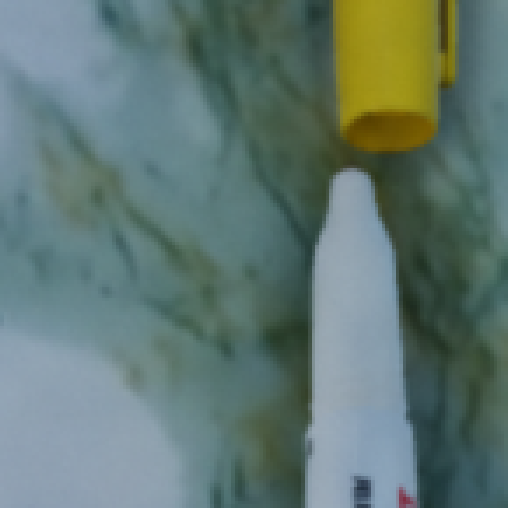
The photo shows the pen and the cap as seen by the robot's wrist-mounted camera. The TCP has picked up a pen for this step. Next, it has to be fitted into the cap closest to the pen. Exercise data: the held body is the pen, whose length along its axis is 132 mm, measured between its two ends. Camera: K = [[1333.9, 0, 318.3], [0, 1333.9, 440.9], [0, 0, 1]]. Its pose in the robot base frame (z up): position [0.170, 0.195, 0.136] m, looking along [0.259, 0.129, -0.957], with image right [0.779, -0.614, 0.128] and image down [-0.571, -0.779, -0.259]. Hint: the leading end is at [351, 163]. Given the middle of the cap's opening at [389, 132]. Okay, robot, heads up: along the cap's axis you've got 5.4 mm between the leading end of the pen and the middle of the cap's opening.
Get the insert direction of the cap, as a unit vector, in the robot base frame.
[0.61, 0.79, 0.01]

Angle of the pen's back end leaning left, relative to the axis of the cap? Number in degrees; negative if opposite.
-0.7

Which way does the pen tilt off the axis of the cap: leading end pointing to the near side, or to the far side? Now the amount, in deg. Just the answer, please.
14.6 degrees to the far side

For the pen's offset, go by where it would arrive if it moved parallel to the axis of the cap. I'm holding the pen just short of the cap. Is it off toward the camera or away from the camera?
It's off toward the camera.

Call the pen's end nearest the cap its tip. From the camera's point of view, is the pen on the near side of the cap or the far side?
The near side.
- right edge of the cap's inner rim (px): [432, 130]
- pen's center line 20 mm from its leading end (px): [356, 320]
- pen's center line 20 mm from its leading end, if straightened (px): [354, 343]
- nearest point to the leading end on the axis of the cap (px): [390, 177]
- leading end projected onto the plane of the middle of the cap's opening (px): [350, 116]
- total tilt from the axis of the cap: 14.6 degrees
